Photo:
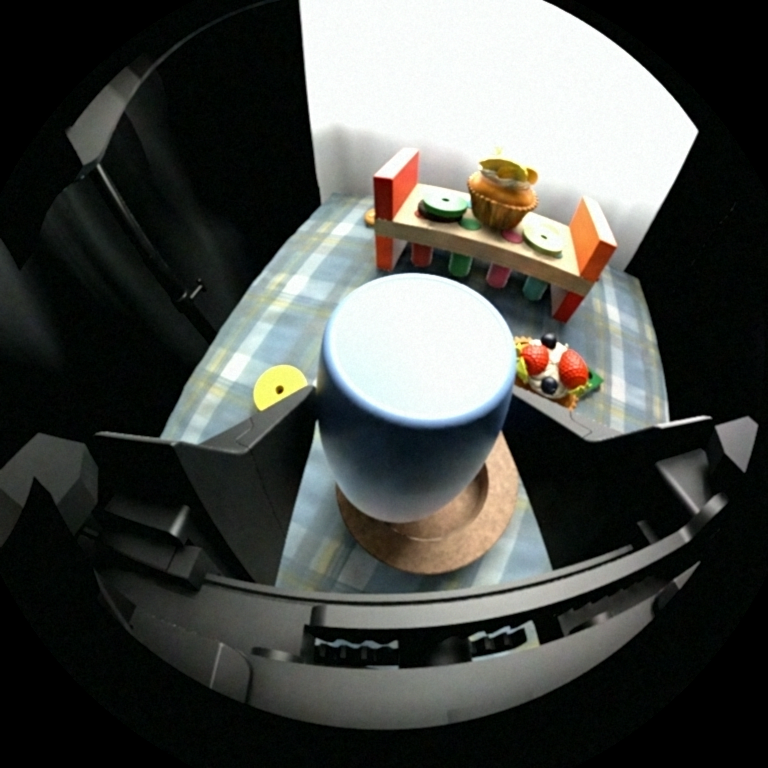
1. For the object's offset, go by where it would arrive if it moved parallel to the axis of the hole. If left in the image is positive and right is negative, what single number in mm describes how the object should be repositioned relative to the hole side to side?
-20.0 mm

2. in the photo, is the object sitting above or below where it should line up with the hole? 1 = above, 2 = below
1

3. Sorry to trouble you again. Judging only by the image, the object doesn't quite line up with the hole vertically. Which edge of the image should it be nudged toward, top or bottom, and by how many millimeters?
Bottom, 12.0 mm

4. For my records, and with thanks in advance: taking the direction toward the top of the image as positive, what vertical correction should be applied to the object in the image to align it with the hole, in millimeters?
-12.0 mm

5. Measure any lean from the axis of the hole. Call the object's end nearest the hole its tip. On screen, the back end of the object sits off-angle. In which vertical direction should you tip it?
Down

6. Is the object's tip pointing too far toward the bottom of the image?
Yes

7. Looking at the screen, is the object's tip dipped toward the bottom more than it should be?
Yes
